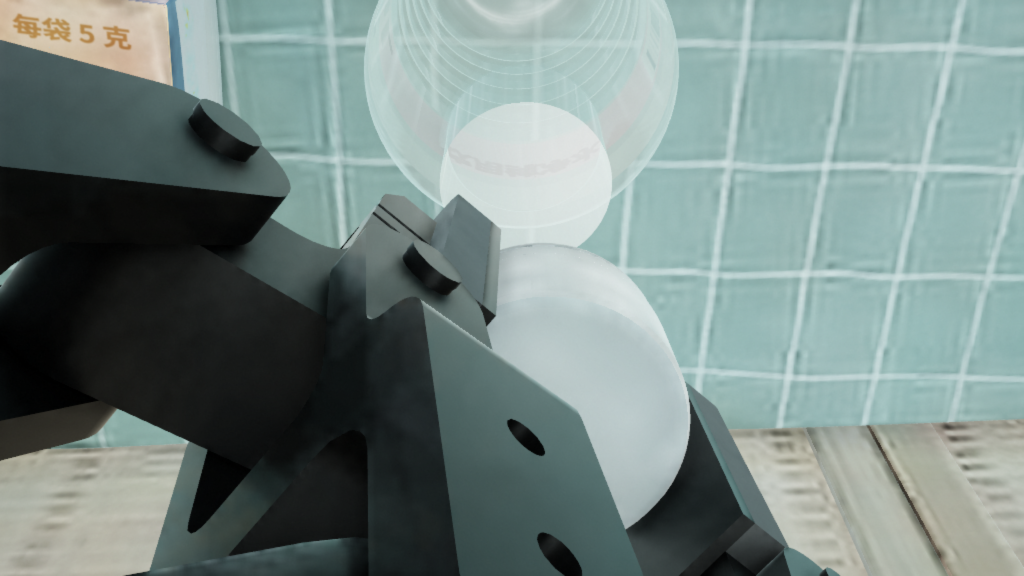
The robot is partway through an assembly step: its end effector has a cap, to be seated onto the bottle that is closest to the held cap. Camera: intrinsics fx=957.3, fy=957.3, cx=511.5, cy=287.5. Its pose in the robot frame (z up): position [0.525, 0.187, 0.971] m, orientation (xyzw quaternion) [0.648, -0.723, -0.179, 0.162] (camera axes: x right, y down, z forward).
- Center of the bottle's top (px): x=525, y=186
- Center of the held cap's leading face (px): x=540, y=358
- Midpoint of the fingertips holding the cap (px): x=535, y=374
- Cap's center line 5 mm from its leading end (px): x=542, y=373
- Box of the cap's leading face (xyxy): [420, 242, 661, 467]
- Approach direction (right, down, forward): [0.00, -0.47, 0.88]
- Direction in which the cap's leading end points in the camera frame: [-0.01, -0.30, 0.96]
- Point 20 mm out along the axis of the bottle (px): x=528, y=242
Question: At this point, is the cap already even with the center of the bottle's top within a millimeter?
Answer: No
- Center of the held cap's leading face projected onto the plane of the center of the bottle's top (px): x=535, y=252
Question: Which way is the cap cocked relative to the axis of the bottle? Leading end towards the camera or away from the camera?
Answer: Away
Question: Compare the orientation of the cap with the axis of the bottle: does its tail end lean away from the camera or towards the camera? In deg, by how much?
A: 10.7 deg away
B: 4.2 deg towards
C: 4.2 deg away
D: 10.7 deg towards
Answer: D
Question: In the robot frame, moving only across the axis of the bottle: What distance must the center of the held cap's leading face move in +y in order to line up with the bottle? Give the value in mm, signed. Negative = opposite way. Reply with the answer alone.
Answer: +0.3
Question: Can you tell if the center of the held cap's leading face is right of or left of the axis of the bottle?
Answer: Right
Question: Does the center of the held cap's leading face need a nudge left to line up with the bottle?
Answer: Yes
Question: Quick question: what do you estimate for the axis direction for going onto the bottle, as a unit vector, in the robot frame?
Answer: [0.00, 0.00, -1.00]
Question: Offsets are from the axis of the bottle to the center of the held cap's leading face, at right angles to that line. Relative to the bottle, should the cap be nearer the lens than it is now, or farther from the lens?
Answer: Nearer
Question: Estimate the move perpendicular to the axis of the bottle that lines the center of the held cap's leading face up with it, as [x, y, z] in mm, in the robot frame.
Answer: [11.1, 0.3, 0.0]
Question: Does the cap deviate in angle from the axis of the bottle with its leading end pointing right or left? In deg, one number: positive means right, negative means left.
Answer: -1.0
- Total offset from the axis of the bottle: 11.1 mm
